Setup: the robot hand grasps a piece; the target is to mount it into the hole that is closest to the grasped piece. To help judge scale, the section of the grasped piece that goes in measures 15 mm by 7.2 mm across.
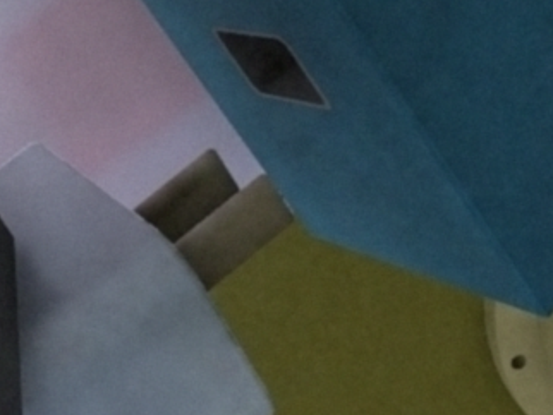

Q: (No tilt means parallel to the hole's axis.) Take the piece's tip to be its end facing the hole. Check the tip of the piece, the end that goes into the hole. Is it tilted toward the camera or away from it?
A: Toward the camera

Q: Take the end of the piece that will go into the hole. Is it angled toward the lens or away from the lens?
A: Toward the lens

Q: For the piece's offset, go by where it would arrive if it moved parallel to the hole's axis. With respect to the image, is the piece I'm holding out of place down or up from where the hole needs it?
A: down

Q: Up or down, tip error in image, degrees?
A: Down 5°

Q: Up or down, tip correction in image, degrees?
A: Up 5°

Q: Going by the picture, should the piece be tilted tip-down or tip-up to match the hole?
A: tip-up
